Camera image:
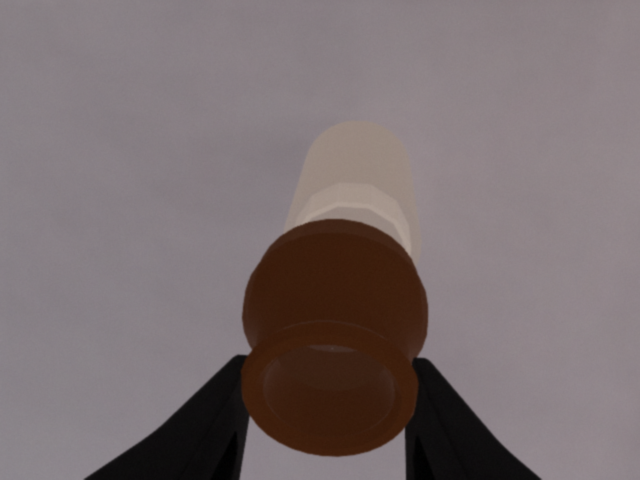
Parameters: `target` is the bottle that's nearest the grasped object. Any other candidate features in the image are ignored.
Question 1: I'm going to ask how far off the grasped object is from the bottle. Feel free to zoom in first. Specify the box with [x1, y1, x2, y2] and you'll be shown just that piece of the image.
[150, 110, 520, 480]
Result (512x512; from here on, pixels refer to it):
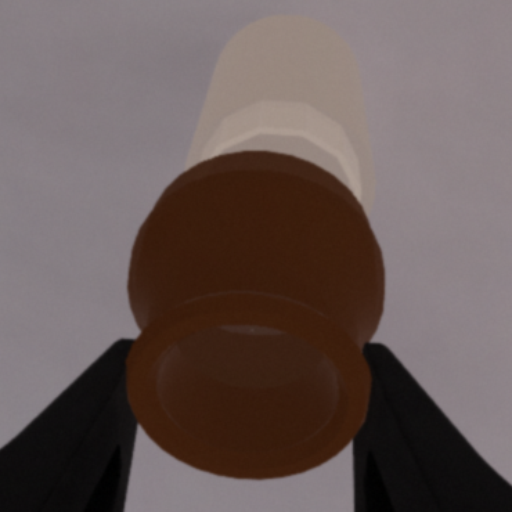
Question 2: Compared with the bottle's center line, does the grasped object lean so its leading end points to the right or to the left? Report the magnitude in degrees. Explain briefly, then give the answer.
Leading end at (258, 250)
30 mm back along its center line: (247, 380)
If it were straight, that would be at (244, 376)
The difference has a component of 3.4 px to the right
At about 7.36 px/mm, that's 3.4 / 7.36 = 0.5 mm
Its rear end leans asin(0.5 / 30) = 1° that way, so its leading end points to the left
Answer: left, 1 degree
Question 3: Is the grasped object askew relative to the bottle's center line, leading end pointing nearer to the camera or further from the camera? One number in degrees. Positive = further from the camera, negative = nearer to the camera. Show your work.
If it were straight, the grasped object would be seen about 35° from end-on
It's seen about 36° from end-on
Its rear end leans 36 - 35 = 1° further from the camera, so its leading end points nearer to the camera
Answer: -1
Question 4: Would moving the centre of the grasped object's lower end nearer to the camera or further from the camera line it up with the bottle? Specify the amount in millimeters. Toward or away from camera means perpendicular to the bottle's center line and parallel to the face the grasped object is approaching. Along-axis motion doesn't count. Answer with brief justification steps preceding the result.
Leading end at (258, 250), bottle at (277, 202)
Gap along the axis ≈ 27.6 mm
Pushed straight on, it lands at (267, 172)
Its miss has a component of 29.0 px nearer to the camera
Scale that way ≈ 4.24 px/mm
Offset = 29.0 / 4.24 = 6.8 mm
Answer: further, 6.8 mm
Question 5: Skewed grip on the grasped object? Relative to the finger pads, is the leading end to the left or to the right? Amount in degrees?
right, 1 degree
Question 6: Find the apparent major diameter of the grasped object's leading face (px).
226 px
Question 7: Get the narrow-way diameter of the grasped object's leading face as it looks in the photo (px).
183 px
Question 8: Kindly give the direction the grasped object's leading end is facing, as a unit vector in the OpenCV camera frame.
[0.08, -0.51, 0.86]
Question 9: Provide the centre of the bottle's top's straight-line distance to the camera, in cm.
15.6 cm
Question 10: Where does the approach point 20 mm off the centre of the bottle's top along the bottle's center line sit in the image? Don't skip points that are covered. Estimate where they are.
(272, 258)
